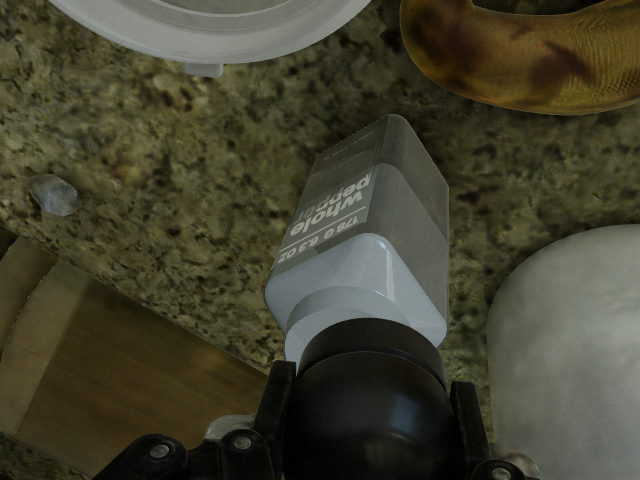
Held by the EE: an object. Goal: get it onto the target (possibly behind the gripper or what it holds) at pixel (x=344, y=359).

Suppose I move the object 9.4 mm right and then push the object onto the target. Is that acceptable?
Not yet. That move goes the wrong way. Swing the object's tail end 3 degrees left, pivoting on its leading end. Shift the object 9.4 mm left. Then guide it straight on.
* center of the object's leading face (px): (371, 374)
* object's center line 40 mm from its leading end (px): (366, 478)
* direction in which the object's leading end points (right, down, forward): [0.10, -0.53, 0.84]
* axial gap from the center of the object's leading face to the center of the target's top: 4.4 mm
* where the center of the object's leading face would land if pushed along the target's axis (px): (372, 364)
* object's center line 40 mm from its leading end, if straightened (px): (357, 478)
